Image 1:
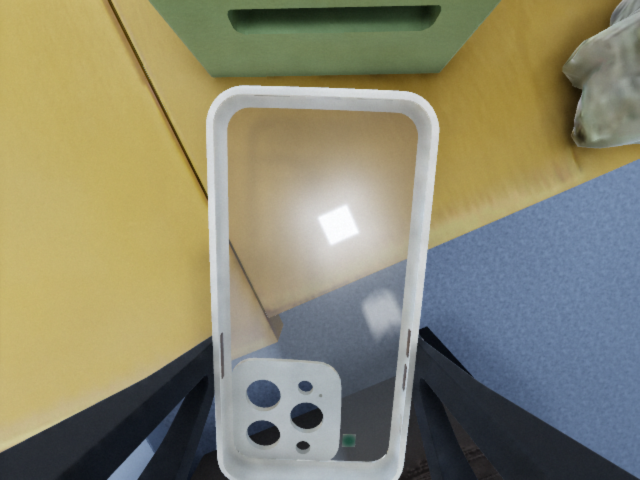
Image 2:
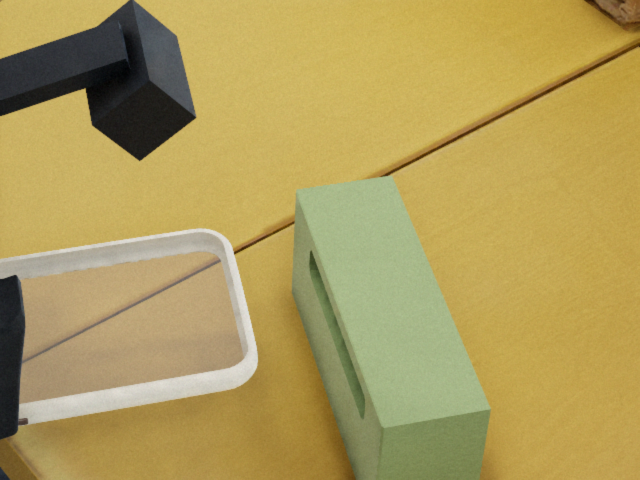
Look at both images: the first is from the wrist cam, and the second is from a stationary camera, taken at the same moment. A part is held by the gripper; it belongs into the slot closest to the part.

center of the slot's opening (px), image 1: x=333, y=20
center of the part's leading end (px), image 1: x=323, y=90
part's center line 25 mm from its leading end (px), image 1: x=320, y=169
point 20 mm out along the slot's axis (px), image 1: x=333, y=75
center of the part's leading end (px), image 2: x=245, y=300
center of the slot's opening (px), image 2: x=336, y=333
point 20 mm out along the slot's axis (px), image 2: x=283, y=341
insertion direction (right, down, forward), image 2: [0.97, -0.15, 0.21]
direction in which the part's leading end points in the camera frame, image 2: [0.98, -0.16, 0.13]
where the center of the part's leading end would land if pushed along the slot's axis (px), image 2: x=335, y=286
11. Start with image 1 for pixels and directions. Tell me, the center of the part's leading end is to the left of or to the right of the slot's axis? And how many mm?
3.8 mm left
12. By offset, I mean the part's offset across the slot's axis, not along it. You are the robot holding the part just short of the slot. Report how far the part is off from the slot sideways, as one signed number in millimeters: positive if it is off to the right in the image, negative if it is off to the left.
-3.8 mm
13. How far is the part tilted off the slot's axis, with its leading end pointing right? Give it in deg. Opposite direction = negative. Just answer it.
3
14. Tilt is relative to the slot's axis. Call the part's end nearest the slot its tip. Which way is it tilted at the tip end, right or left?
right
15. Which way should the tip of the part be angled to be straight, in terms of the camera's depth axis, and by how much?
Away from the camera, 4°
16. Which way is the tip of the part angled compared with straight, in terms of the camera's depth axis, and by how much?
Toward the camera, 4°
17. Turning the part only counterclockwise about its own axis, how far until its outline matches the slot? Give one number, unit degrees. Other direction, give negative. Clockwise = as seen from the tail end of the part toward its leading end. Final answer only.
0
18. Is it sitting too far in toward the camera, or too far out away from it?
Too far in toward the camera
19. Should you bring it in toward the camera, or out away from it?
Out away from it
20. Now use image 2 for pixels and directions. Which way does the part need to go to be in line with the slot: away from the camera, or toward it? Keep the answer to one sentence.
It needs to go away from the camera.
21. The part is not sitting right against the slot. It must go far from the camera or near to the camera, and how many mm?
Far from the camera, by 12.2 mm.
